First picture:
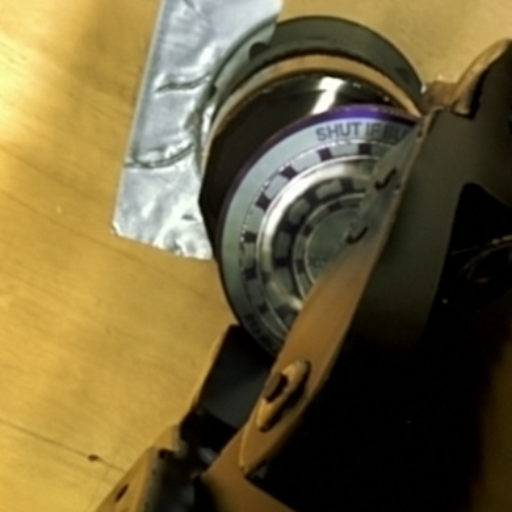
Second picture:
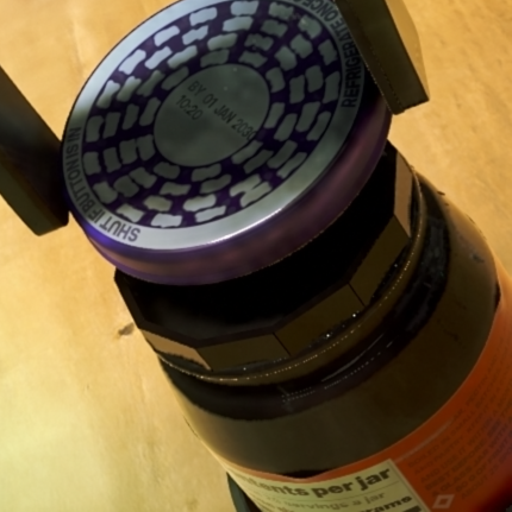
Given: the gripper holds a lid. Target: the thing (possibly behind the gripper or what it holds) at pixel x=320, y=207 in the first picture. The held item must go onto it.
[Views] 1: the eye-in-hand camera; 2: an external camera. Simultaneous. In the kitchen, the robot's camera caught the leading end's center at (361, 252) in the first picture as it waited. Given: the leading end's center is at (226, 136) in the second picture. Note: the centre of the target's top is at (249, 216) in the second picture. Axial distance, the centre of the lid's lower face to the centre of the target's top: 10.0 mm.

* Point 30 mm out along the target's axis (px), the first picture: (321, 242)
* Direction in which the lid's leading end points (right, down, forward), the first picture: [0.09, -0.30, 0.95]
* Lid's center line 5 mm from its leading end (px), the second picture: (215, 121)
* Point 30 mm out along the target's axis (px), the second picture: (174, 114)
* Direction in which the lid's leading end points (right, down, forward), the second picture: [0.49, 0.55, 0.68]
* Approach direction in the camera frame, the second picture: [0.53, 0.63, 0.57]
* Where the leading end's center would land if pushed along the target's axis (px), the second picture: (249, 169)
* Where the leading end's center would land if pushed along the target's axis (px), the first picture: (358, 240)
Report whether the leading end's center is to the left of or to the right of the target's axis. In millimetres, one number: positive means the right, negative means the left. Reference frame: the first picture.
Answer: 8
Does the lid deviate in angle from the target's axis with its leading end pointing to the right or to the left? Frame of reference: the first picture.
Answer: Right
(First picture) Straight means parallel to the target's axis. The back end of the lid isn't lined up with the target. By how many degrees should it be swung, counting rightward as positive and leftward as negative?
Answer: +7°
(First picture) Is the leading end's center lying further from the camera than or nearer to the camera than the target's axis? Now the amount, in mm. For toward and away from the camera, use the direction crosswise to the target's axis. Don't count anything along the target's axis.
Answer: 10 mm further
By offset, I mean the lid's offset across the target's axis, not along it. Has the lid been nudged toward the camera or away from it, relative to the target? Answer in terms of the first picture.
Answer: Away from it
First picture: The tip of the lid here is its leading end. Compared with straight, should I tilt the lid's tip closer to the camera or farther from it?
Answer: Closer to the camera.
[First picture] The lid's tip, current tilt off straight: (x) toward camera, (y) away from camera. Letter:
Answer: y
